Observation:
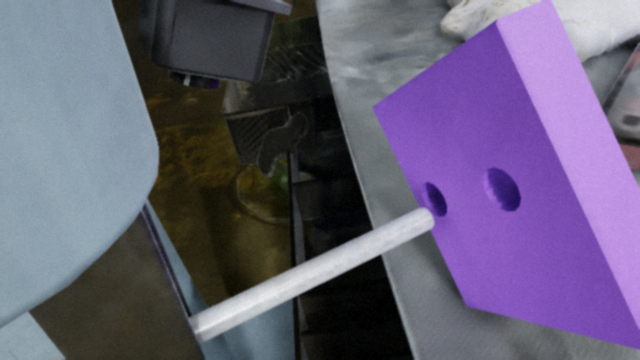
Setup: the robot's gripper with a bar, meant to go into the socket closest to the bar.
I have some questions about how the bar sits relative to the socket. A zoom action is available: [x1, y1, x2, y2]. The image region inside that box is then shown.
[340, 150, 490, 300]
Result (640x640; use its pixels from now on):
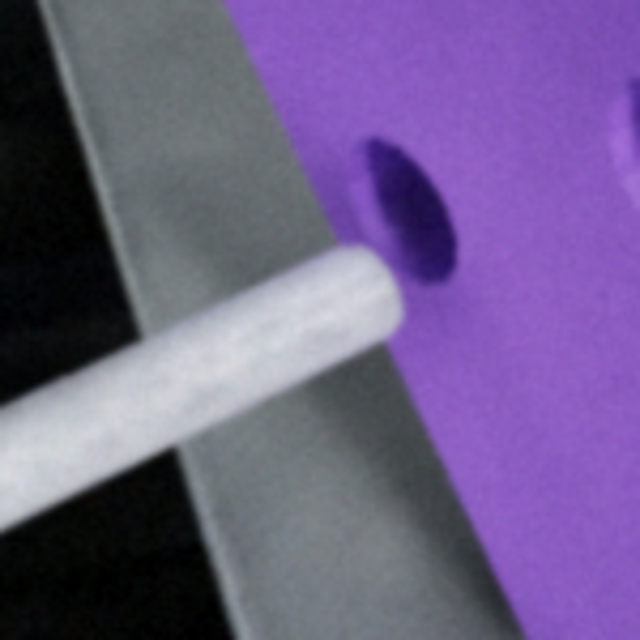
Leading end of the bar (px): (378, 285)
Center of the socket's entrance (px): (400, 211)
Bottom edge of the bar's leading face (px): (402, 331)
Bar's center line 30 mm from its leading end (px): (93, 419)
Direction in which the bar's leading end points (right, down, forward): [0.89, -0.36, 0.29]
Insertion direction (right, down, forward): [0.86, -0.41, 0.31]
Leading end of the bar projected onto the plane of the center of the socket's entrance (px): (429, 256)
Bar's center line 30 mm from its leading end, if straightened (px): (104, 439)
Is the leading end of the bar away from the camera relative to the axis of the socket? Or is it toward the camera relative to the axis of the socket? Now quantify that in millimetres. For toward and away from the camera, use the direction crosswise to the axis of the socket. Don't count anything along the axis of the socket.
Toward, 0.2 mm
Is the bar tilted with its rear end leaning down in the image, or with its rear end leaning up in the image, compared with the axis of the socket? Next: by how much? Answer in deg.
Up, 4°
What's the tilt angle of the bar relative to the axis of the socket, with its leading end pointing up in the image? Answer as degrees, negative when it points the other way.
-4
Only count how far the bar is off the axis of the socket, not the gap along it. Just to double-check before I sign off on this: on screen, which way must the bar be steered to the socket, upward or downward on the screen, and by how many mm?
Upward, 4.8 mm
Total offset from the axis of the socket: 4.8 mm
